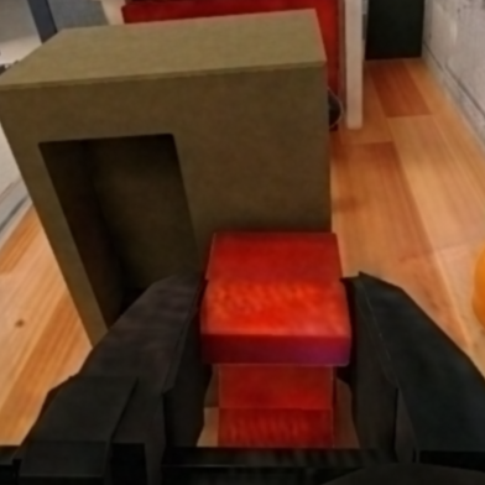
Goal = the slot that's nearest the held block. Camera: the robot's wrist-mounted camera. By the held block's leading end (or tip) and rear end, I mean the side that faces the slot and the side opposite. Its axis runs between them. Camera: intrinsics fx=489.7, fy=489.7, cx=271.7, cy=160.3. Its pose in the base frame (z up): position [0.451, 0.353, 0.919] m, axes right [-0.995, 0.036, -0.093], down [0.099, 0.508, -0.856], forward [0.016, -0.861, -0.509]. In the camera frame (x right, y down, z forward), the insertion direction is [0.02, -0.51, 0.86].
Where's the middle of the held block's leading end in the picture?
(275, 319)
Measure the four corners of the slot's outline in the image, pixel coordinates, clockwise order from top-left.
(36, 142), (172, 133), (215, 331), (109, 336)
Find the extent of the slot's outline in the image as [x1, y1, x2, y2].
[36, 133, 215, 336]
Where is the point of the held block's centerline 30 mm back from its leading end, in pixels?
(274, 431)
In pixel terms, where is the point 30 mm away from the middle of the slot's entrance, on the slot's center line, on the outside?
(96, 353)
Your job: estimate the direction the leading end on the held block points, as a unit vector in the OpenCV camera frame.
[0.02, -0.52, 0.86]
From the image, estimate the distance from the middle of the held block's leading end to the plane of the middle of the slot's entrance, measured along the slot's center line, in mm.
1.1 mm
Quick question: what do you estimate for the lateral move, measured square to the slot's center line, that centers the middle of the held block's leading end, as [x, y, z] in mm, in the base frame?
[31.6, -1.8, 25.9]
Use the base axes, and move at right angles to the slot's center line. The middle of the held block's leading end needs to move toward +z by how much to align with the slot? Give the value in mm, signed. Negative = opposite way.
+25.9
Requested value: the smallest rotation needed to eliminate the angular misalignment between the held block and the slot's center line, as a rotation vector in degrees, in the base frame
[0, 0, 0]
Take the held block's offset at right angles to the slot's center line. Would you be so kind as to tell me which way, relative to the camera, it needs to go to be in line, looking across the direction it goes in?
Toward the camera
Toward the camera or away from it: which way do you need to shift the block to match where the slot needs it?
Toward
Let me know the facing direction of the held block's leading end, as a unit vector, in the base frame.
[-0.06, -1.00, 0.01]
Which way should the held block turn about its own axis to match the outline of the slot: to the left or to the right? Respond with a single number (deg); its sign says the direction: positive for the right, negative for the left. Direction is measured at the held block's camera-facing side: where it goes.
-4
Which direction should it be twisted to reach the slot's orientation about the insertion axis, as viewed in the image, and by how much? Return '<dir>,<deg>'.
counterclockwise,4
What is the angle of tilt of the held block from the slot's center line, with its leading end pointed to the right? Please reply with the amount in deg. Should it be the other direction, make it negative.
0
